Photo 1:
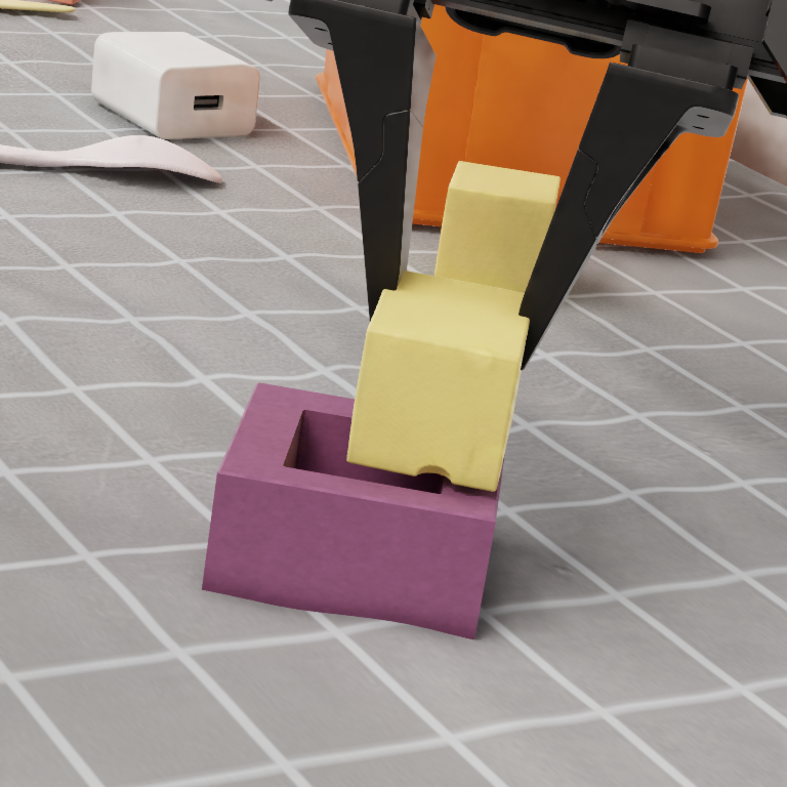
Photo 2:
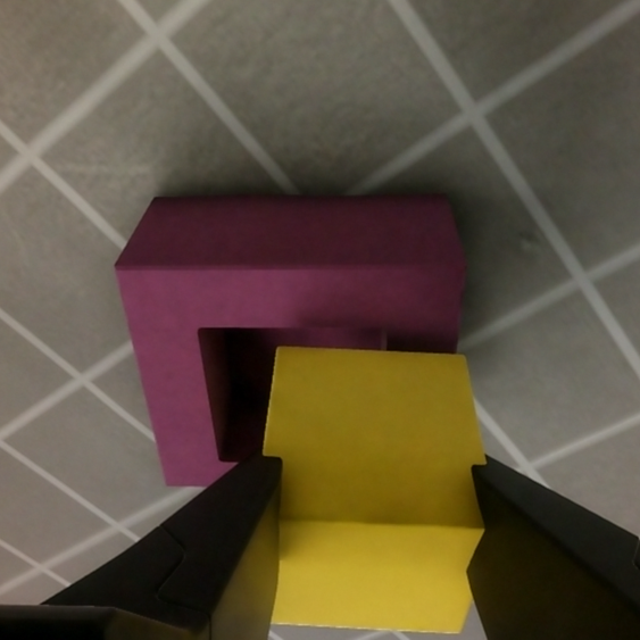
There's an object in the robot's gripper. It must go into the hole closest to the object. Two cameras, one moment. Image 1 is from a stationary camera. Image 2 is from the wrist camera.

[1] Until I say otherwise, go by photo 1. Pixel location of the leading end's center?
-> (431, 444)
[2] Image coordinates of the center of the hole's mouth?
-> (370, 450)
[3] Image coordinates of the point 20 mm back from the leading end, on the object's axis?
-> (444, 367)
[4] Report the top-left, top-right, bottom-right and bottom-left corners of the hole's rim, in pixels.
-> (303, 409), (452, 435), (441, 494), (282, 466)
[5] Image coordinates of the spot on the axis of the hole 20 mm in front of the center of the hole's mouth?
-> (382, 370)
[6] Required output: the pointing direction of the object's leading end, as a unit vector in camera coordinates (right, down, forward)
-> [-0.13, 0.89, 0.45]
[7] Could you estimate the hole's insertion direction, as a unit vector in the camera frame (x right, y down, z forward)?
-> [-0.15, 0.92, 0.35]
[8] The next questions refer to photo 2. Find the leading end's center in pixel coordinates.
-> (365, 412)
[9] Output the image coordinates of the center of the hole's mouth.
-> (296, 401)
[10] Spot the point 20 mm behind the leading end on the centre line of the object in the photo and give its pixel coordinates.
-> (367, 500)
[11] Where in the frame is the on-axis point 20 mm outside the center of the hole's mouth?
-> (289, 477)
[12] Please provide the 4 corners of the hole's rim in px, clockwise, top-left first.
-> (196, 327), (389, 327), (383, 464), (218, 462)
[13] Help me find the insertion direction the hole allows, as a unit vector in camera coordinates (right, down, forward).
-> [0.05, -0.57, 0.82]
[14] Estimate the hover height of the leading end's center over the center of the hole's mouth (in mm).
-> 3.9
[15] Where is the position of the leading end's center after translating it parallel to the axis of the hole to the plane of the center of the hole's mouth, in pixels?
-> (365, 399)
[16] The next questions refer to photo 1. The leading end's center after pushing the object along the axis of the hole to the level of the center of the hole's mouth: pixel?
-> (429, 459)
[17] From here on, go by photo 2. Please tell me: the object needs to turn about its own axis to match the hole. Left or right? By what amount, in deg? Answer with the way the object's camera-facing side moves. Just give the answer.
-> 3.2° left
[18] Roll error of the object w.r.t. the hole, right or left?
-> right
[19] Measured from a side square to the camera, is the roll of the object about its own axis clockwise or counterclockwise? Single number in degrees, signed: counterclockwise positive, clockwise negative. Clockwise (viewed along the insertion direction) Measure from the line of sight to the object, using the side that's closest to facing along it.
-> -5.0
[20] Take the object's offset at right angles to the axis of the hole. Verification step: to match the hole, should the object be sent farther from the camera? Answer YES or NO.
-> YES
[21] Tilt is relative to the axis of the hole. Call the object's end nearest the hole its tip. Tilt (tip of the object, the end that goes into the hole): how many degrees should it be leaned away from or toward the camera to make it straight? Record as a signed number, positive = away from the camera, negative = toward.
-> 5.8°
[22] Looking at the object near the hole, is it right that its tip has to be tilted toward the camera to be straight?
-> No
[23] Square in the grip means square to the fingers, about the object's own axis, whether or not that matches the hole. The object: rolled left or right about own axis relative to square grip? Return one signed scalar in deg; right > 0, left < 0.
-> -0.9
